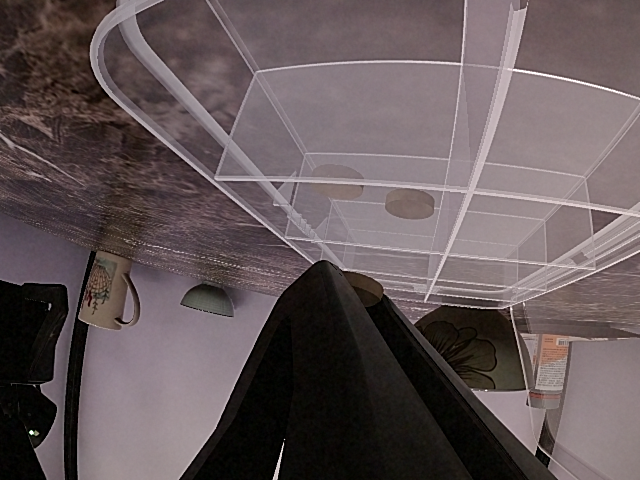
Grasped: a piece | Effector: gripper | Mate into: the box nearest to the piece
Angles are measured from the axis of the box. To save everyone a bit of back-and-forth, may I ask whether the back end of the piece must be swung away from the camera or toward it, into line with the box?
Away
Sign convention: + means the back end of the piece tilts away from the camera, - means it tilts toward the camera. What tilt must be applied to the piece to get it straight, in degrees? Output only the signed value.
+13.0
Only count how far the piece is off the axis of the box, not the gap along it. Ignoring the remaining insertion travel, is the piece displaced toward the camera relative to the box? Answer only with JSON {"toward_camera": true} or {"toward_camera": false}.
{"toward_camera": true}
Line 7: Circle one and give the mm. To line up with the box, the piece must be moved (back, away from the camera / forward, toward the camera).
Back, away from the camera, 2.7 mm
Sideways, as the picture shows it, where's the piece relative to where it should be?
Too far left
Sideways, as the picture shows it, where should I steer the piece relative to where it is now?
Further right
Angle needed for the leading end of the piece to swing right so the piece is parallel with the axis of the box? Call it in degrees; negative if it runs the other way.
-5.0
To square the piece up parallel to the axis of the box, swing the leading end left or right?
left
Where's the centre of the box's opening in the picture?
(369, 261)
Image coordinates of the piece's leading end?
(357, 277)
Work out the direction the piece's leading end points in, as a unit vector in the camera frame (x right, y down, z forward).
[0.28, -0.85, 0.45]
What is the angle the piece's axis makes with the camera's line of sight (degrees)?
67.9°
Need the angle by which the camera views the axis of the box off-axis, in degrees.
77.6°
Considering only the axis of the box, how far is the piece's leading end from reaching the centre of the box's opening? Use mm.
4.4 mm
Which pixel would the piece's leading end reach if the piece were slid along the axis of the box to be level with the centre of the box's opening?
(360, 257)
